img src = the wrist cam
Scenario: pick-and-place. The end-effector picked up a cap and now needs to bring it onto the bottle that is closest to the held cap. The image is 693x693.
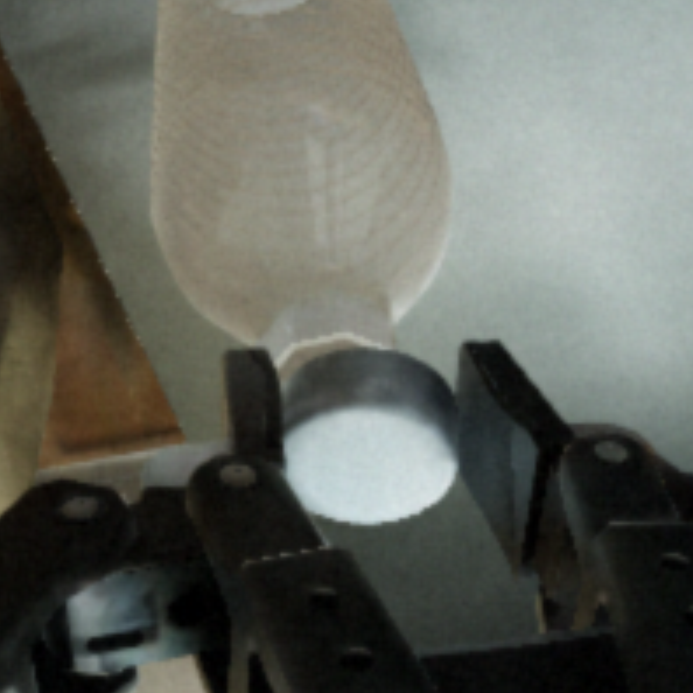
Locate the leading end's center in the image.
(367, 411)

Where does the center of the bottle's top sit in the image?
(331, 385)

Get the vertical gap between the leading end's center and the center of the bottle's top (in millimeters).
5 mm

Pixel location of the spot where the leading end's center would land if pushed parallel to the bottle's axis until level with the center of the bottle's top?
(363, 390)

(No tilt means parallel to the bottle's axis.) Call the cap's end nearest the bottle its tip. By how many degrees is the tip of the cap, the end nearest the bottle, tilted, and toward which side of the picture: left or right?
11° to the right

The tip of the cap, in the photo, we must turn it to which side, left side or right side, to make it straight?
left

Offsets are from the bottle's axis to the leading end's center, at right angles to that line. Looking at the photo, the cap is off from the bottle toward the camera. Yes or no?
No

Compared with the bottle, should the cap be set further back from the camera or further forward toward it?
Further forward

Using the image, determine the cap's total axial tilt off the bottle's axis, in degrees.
11 degrees
